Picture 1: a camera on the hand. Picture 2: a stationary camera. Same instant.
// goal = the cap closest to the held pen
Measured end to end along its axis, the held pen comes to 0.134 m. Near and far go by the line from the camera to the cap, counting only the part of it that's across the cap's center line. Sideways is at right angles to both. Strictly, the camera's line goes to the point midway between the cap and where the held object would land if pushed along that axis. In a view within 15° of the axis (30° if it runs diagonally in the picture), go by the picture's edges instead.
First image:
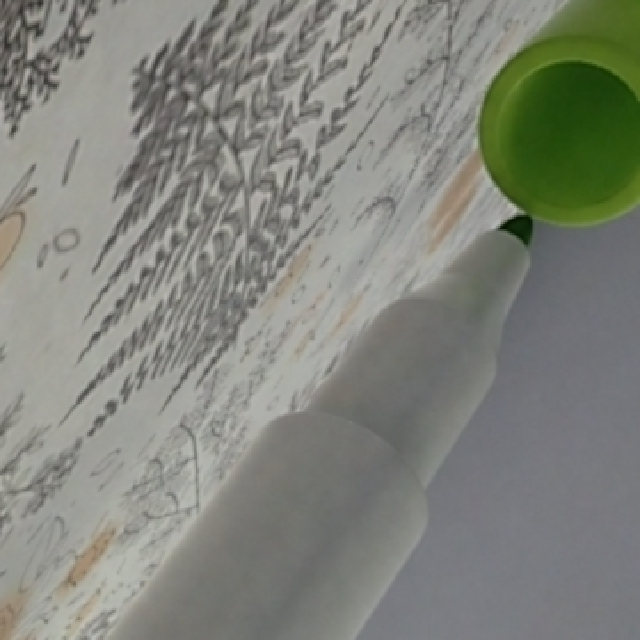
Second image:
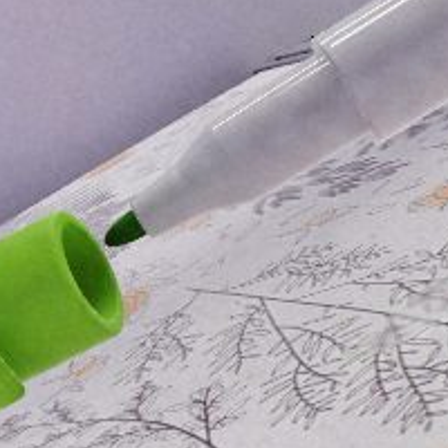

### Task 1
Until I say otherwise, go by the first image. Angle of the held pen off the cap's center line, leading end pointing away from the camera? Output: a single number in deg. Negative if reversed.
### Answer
-9
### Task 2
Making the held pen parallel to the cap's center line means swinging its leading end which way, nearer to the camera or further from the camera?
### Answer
further
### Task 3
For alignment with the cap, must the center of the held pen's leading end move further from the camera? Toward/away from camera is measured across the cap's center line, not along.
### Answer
no
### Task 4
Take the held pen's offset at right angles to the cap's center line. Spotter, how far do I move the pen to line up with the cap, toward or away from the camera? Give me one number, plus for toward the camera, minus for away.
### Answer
+5 mm
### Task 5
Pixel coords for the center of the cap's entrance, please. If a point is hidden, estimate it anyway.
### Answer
(570, 135)
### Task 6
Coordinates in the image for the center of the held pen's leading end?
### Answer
(527, 217)
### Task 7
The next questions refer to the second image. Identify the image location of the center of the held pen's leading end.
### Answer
(104, 243)
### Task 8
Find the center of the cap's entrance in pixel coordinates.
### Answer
(89, 271)
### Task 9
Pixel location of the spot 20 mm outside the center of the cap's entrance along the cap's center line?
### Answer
(315, 160)
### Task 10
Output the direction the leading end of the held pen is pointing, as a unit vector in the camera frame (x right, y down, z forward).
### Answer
[-0.83, 0.51, 0.23]
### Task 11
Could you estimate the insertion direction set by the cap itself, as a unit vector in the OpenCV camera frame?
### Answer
[-0.84, 0.39, 0.38]
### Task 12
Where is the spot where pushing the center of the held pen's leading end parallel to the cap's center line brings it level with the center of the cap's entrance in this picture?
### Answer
(98, 247)
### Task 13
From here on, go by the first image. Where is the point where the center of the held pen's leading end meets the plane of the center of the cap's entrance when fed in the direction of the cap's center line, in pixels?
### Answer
(531, 212)
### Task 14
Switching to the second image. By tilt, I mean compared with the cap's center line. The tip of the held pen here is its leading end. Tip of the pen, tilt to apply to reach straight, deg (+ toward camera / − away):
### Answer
-9°
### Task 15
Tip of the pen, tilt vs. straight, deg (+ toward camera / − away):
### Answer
9°
